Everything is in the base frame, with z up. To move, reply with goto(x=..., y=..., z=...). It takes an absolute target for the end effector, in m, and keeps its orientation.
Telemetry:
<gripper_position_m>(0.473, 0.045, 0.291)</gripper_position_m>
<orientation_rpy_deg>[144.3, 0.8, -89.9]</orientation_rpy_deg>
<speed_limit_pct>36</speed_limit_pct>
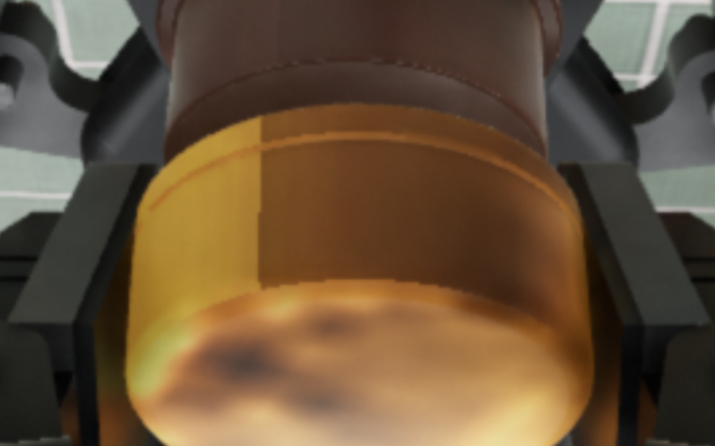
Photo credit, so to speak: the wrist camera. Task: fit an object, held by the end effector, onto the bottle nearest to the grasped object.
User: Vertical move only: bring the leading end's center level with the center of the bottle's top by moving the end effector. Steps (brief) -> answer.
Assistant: Now at (0.473, 0.045, 0.291)
Move by (0.000, 0.000, -0.005)
x: 0.473 + 0.000 = 0.473
y: 0.045 + 0.000 = 0.045
z: 0.291 - 0.005 = 0.286
Answer: goto(x=0.473, y=0.045, z=0.286)
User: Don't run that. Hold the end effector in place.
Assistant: goto(x=0.473, y=0.045, z=0.291)
